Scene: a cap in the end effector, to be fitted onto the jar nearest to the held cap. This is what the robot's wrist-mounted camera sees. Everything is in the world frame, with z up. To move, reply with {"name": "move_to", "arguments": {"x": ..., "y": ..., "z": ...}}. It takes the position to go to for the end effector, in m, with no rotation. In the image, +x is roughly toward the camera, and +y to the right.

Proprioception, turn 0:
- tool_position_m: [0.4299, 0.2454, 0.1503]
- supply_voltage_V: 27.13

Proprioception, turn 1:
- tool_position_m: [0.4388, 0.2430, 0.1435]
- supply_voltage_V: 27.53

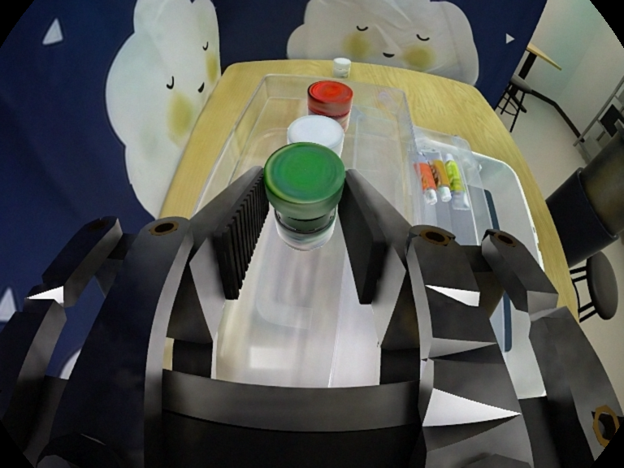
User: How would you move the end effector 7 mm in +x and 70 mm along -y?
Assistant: {"name": "move_to", "arguments": {"x": 0.4458, "y": 0.1730, "z": 0.1435}}

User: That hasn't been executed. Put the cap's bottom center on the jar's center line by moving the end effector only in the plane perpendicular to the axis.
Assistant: {"name": "move_to", "arguments": {"x": 0.4362, "y": 0.2437, "z": 0.1435}}

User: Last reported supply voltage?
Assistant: 27.53 V
